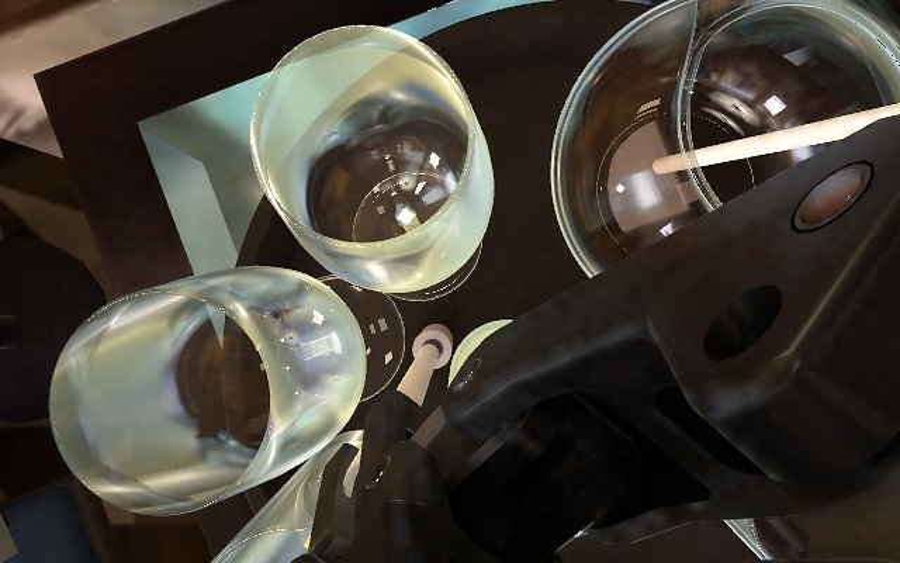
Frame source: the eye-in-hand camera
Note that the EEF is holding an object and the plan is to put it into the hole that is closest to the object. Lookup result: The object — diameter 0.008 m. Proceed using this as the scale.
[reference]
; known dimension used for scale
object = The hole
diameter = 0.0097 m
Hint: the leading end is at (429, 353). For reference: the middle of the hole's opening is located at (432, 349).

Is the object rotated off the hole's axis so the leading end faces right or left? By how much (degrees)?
Right, 0.5°

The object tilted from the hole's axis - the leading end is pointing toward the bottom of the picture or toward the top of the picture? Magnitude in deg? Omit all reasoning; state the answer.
Up, 0.9°

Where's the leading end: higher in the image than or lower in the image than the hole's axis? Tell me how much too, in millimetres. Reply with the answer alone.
Lower, 1 mm

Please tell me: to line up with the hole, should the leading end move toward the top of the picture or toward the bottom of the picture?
Up

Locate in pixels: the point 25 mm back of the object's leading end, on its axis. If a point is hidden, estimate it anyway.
(426, 359)

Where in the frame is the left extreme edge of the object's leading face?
(420, 353)

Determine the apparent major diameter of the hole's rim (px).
23 px

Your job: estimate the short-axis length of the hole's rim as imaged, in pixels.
22 px

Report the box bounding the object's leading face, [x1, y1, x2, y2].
[420, 344, 438, 362]

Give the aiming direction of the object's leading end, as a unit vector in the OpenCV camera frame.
[0.02, -0.01, 1.00]

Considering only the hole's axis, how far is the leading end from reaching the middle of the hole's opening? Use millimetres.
Can't tell exactly when looking along the axis: probably 0 to 9 mm. A look from the side would settle it.

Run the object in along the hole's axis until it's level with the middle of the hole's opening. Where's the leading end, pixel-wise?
(429, 352)

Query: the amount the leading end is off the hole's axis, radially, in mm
2 mm
